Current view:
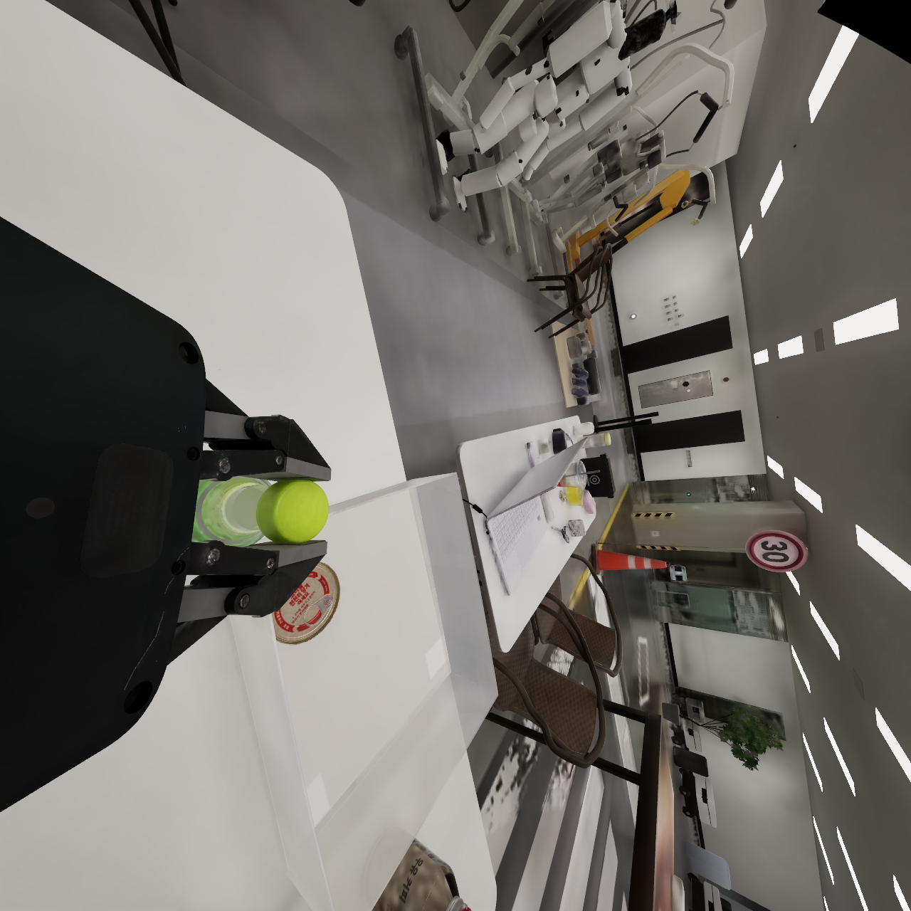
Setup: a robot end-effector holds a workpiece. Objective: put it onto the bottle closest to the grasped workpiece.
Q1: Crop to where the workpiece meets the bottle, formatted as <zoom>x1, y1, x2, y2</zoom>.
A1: <zoom>170, 410, 320, 560</zoom>
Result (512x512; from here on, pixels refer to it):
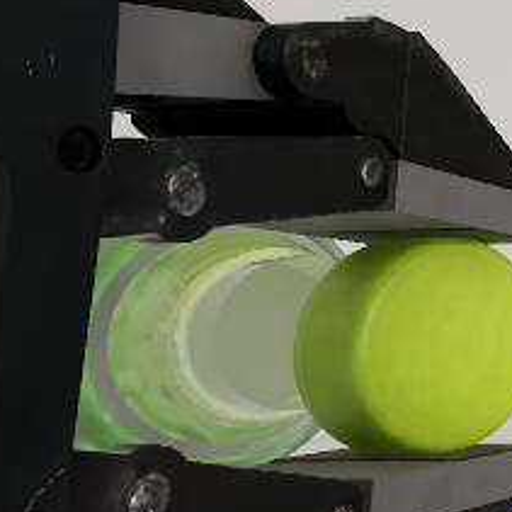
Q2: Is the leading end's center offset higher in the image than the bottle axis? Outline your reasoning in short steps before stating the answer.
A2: Leading end at [401, 344], bottle at [302, 332]
Gap along the axis ≈ 40.8 mm
Pushed straight on, it lands at [280, 348]
Its miss has a component of 15.6 px down in the image
Scale that way ≈ 6.12 px/mm
Offset = 15.6 / 6.12 = 2.5 mm
=> No
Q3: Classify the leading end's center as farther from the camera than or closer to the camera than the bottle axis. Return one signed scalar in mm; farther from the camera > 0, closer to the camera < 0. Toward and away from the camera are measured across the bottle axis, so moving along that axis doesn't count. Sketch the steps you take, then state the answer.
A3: Leading end at [401, 344], bottle at [302, 332]
Gap along the axis ≈ 40.8 mm
Pushed straight on, it lands at [280, 348]
Its miss has a component of 21.8 px closer to the camera
Scale that way ≈ 6.7 px/mm
Offset = 21.8 / 6.7 = 3.3 mm
=> -3.3
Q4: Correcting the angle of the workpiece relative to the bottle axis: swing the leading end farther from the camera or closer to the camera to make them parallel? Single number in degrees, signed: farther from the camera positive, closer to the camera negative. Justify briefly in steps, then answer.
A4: If it were straight, the workpiece would be seen about 25° from end-on
It's seen about 35° from end-on
Its tail end leans 35 - 25 = 10° farther from the camera, so its leading end points closer to the camera
=> 10
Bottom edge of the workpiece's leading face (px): [396, 453]
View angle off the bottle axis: 21 degrees
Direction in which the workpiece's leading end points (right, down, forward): [-0.89, 0.09, 0.45]
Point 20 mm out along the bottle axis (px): [358, 329]
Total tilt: 9 degrees
